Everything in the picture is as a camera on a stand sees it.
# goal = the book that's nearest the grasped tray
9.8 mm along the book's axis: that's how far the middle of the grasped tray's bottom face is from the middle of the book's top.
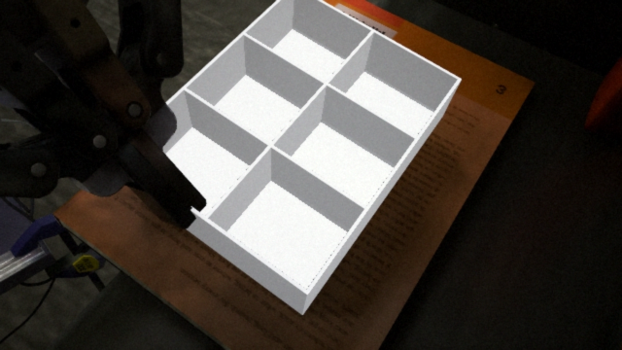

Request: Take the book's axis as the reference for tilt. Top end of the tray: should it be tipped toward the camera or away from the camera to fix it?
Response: away
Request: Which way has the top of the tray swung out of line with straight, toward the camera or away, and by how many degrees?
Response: Toward the camera, 6.4°
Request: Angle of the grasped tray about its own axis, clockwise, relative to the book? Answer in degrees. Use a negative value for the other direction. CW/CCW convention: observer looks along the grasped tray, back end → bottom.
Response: 0.3
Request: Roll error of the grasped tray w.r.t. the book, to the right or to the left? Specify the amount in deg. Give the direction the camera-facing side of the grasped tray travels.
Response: 0.3 degrees left
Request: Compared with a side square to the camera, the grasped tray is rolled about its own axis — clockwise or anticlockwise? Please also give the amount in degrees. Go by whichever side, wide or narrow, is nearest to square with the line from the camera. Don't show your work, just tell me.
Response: 30.7 degrees clockwise
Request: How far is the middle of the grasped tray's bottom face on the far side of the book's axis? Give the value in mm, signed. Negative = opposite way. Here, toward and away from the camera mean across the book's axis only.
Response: -18
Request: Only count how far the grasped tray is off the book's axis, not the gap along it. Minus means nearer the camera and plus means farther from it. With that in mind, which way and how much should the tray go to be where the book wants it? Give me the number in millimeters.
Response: +18 mm
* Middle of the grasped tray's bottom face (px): (296, 150)
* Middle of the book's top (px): (328, 137)
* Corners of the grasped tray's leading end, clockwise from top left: (128, 188), (291, 28), (442, 116), (302, 315)
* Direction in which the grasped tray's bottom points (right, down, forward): [-0.08, 0.47, 0.88]
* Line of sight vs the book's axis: 39.6 degrees
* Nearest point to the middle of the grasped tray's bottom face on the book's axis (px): (331, 124)
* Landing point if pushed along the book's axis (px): (294, 162)
